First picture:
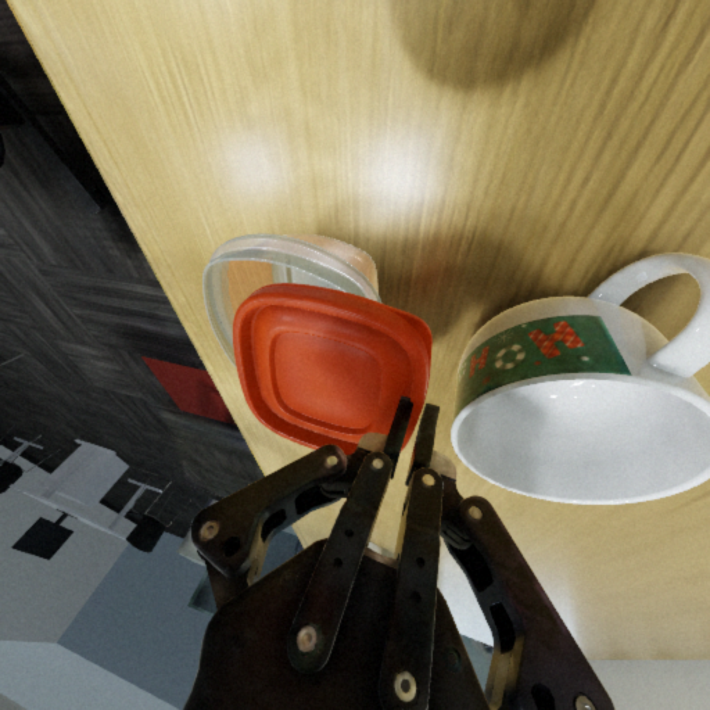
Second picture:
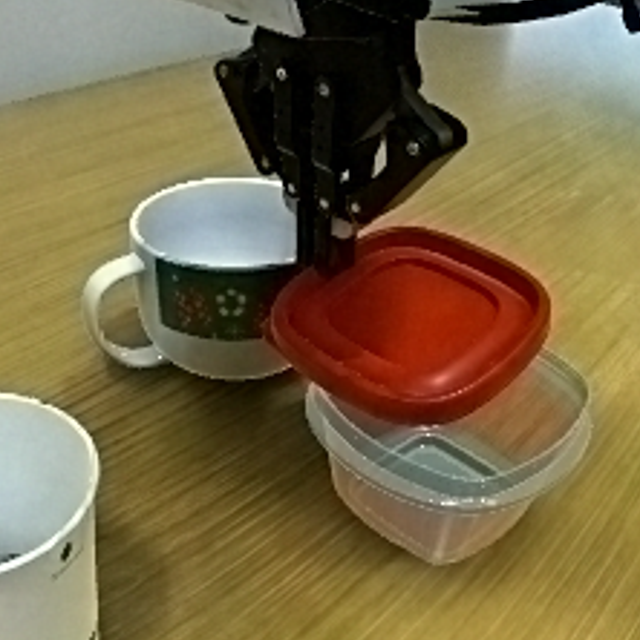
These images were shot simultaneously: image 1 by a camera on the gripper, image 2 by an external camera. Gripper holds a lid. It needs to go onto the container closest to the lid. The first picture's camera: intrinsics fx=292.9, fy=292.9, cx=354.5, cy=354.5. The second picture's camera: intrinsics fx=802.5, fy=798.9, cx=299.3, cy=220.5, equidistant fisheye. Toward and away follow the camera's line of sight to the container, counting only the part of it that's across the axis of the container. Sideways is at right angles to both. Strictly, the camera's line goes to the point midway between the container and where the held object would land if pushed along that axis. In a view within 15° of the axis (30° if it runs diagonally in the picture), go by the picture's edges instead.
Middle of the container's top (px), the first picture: (286, 344)
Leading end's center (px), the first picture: (331, 377)
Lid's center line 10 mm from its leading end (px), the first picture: (325, 387)
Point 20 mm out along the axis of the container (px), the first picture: (271, 366)
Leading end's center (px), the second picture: (407, 323)
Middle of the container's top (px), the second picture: (457, 382)
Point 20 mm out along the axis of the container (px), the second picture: (463, 345)
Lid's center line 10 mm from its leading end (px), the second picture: (407, 307)
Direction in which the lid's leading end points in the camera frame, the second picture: [0.07, 0.84, 0.55]
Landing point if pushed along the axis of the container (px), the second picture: (404, 345)
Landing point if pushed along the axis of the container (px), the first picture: (338, 363)
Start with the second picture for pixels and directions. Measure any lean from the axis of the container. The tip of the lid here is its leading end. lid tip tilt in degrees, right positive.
4.3
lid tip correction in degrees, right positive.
-4.3
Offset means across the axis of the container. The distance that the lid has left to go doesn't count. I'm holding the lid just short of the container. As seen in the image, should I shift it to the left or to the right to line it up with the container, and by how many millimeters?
To the right, 26.2 mm
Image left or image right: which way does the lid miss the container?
Image left
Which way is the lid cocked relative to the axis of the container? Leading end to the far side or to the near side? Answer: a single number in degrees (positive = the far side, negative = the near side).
8.4
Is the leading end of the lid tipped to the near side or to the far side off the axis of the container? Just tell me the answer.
Far side
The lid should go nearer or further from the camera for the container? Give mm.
Nearer, 23.4 mm.
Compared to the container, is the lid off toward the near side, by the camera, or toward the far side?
Toward the far side, 23.4 mm.
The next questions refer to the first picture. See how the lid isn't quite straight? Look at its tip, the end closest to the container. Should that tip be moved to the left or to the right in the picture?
Left
